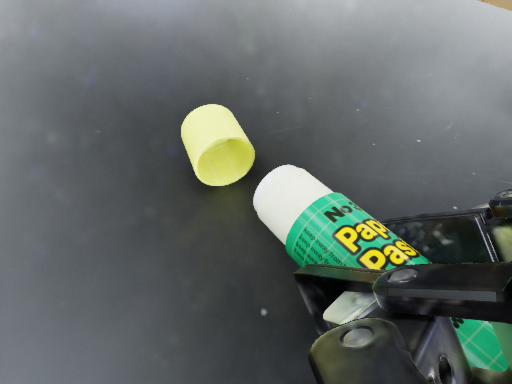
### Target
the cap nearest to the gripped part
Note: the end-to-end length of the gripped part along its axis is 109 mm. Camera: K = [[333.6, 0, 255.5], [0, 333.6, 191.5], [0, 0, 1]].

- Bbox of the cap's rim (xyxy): [197, 138, 252, 184]
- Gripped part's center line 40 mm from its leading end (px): (347, 253)
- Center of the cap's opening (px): (225, 162)
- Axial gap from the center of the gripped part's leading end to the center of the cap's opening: 31 mm
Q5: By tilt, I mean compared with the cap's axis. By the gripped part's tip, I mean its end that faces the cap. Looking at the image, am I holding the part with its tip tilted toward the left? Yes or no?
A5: Yes
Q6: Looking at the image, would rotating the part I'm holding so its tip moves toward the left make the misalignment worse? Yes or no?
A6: Yes
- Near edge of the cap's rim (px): (213, 143)
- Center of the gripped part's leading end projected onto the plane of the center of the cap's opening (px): (250, 145)
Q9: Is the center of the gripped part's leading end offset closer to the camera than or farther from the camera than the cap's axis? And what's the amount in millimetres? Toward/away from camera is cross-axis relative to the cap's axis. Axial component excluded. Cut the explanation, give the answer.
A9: Closer, 2 mm
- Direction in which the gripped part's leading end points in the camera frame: [-0.56, -0.55, 0.62]
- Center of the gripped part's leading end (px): (276, 189)
